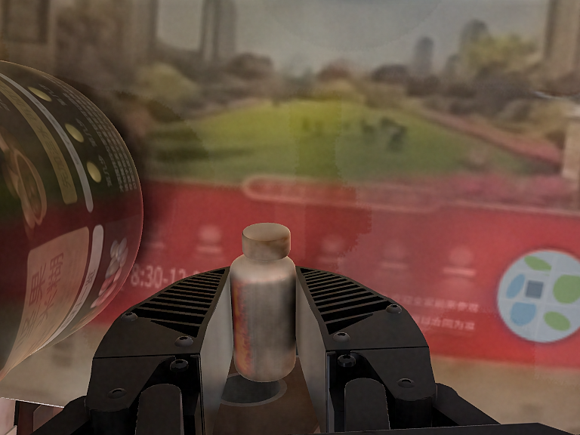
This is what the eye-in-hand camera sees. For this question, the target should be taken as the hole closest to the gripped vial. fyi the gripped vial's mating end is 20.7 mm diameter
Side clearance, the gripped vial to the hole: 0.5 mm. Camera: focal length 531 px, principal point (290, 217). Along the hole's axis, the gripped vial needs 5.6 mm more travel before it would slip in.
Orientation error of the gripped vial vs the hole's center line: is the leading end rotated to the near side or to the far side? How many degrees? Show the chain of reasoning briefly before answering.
If it were straight, the gripped vial would be seen about 67° from end-on
It's seen about 53° from end-on
Its tail end leans 67 - 53 = 14° to the near side, so its leading end points to the far side
Answer: Far side, 14°
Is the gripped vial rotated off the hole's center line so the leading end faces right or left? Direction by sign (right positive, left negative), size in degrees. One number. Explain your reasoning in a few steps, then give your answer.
Leading end at (265, 364)
30 mm back along its center line: (263, 286)
If it were straight, that would be at (263, 277)
The difference has a component of 0.6 px left
At about 3.1 px/mm, that's 0.6 / 3.1 = 0.2 mm
Its tail end leans asin(0.2 / 30) = 0° that way
Answer: 0
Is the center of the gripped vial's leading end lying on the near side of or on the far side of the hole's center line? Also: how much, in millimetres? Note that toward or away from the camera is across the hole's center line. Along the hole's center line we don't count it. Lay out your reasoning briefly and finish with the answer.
Leading end at (265, 364), hole at (247, 387)
Gap along the axis ≈ 5.6 mm
Pushed straight in, it lands at (265, 380)
Its miss has a component of 6.6 px to the far side
Scale that way ≈ 1.3 px/mm
Offset = 6.6 / 1.3 = 5.1 mm
Answer: Far side, 5.1 mm
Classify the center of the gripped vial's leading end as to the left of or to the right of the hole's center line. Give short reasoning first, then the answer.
Leading end at (265, 364), hole at (247, 387)
Gap along the axis ≈ 5.6 mm
Pushed straight in, it lands at (265, 380)
Its miss has a component of 17.8 px right
Scale that way ≈ 3.01 px/mm
Offset = 17.8 / 3.01 = 5.9 mm
Answer: Right
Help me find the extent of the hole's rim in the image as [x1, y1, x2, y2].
[214, 374, 280, 403]
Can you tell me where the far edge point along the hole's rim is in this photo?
(247, 373)
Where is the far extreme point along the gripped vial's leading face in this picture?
(264, 346)
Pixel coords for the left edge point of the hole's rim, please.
(214, 389)
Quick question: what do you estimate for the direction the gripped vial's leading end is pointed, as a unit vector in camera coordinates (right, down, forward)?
[0.00, 0.93, 0.37]
